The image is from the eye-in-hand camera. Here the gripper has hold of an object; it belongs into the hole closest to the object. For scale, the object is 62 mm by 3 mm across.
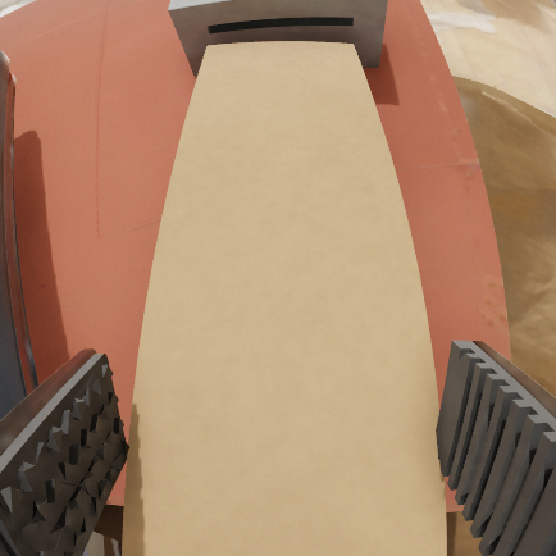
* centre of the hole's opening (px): (279, 22)
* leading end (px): (280, 44)
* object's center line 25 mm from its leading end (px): (281, 67)
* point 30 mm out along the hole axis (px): (279, 60)
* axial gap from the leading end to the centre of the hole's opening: 14.1 mm
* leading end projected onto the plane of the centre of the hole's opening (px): (280, 27)
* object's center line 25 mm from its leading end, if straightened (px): (280, 79)
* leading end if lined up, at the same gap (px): (279, 39)
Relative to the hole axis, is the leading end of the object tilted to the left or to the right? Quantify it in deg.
1 degree left
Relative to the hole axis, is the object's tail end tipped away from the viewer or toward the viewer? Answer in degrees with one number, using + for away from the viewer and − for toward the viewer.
-14
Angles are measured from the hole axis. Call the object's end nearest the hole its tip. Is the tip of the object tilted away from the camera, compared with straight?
Yes
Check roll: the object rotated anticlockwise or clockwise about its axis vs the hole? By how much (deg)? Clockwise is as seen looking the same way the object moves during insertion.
4 degrees clockwise
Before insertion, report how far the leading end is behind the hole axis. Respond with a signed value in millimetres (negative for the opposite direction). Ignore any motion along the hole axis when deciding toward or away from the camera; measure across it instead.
+2.8
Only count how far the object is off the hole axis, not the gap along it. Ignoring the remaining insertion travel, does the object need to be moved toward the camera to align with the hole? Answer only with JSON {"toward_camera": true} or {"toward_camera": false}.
{"toward_camera": true}
